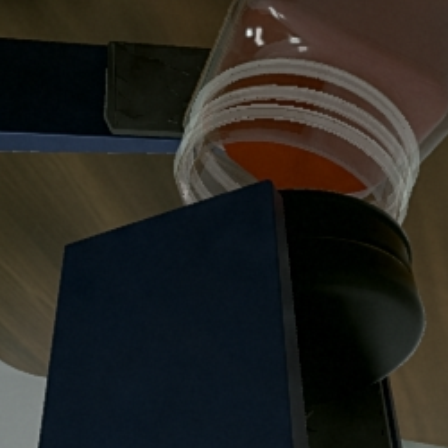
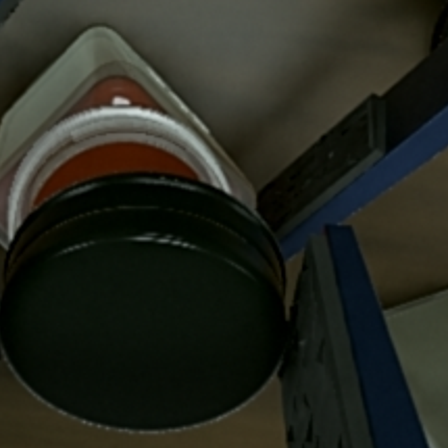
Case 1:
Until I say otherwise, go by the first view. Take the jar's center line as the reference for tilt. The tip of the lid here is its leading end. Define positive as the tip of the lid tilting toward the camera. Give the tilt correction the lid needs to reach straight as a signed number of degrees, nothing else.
7

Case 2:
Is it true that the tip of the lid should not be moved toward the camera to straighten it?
No

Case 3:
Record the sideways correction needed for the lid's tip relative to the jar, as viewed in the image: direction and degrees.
Right, 22°

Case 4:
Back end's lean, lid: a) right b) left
a

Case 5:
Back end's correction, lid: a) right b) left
b

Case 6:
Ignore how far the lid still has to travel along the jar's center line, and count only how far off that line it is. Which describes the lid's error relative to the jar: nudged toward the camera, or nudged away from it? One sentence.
It's nudged toward the camera.

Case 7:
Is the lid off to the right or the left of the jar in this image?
The right

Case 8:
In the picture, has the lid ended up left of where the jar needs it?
No

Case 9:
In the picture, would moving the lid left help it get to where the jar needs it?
Yes
